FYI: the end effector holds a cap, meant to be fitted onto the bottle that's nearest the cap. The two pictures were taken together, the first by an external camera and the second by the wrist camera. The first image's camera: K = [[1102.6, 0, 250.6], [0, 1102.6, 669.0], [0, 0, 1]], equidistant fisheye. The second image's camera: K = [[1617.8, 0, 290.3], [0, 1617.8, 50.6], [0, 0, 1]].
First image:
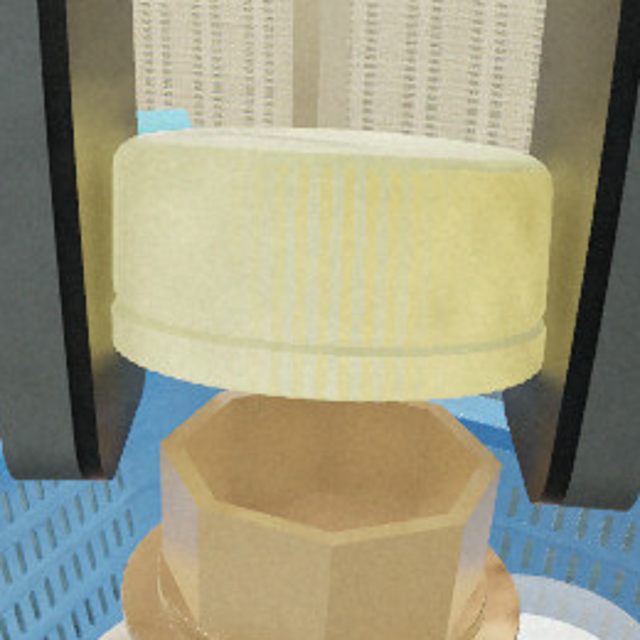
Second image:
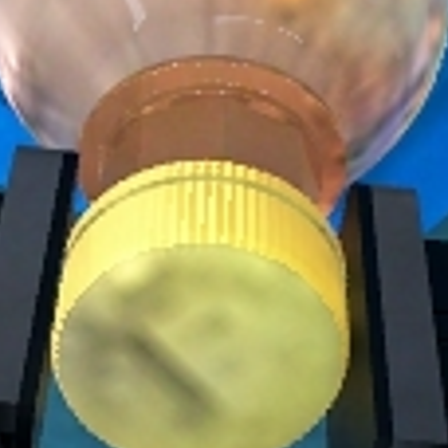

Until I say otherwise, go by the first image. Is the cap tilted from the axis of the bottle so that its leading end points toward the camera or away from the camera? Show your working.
Leading end at (327, 338)
10 mm back along its center line: (334, 200)
If it were straight, that would be at (336, 204)
The difference has a component of 6.0 px away from the camera
At about 3.91 px/mm, that's 6.0 / 3.91 = 1.5 mm
Its back end leans asin(1.5 / 10) = 9° that way, so its leading end points toward the camera
Answer: Toward
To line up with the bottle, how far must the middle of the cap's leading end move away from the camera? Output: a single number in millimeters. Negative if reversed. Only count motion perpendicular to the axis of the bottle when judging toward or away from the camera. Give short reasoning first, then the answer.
The first image: leading end at (327, 338), bottle at (330, 451)
The second image: leading end at (203, 280), bottle at (209, 240)
Let g be the gap along the axis, d the offset away from the first image's camera, and s the offset to the right in the first image
s ≈ -0.8 mm
In the first image it looks 8.0 mm out along the axis: 0.88 g + 0.48 d = 8.0
In the second image it looks 4.2 mm out along the axis: 0.69 g - 0.72 d + 0.1 s = 4.2
Solving: g = 8.1 mm, d = 1.8 mm
Answer: -1.8
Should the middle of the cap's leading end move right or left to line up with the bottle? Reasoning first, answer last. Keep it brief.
Leading end at (327, 338), bottle at (330, 451)
Gap along the axis ≈ 8.1 mm
Pushed straight on, it lands at (321, 438)
Its miss has a component of 10.4 px left
Scale that way ≈ 13.57 px/mm
Offset = 10.4 / 13.57 = 0.8 mm
Answer: Right
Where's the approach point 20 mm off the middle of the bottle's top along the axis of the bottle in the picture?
(349, 186)
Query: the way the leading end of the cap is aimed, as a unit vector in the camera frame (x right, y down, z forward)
[-0.02, 0.85, 0.52]
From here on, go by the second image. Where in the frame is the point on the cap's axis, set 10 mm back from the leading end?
(202, 339)
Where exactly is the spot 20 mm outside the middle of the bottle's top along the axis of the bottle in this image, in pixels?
(206, 377)
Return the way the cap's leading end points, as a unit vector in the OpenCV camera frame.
[-0.04, -0.47, 0.88]
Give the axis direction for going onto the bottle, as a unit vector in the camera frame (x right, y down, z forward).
[-0.03, -0.60, 0.80]
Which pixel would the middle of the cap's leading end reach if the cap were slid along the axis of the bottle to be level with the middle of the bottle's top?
(204, 228)
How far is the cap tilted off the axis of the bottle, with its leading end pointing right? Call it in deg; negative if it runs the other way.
0
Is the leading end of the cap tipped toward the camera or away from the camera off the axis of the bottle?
Away
